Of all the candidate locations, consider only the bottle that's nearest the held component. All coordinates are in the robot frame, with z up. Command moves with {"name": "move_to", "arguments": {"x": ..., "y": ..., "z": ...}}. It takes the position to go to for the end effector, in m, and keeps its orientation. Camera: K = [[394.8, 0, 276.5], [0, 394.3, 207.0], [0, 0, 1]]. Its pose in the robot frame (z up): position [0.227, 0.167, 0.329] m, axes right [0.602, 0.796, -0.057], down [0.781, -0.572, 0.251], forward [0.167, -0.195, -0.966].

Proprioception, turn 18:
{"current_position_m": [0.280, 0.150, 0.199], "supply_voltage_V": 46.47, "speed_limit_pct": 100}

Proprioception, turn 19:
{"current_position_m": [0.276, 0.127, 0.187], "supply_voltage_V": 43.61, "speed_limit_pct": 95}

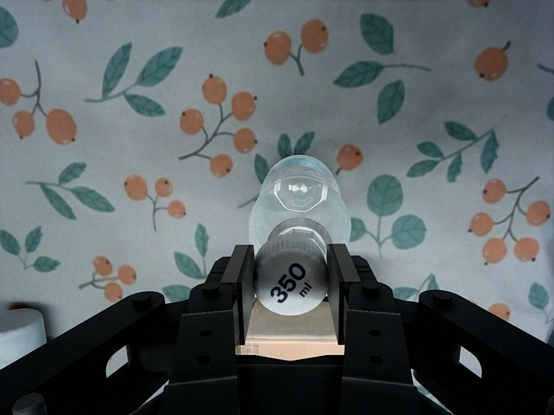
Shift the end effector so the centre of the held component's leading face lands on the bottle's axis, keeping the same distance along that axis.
{"name": "move_to", "arguments": {"x": 0.281, "y": 0.128, "z": 0.187}}

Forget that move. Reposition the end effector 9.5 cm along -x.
{"name": "move_to", "arguments": {"x": 0.181, "y": 0.127, "z": 0.187}}

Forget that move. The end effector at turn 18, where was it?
[0.280, 0.150, 0.199]

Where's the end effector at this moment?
[0.276, 0.127, 0.187]
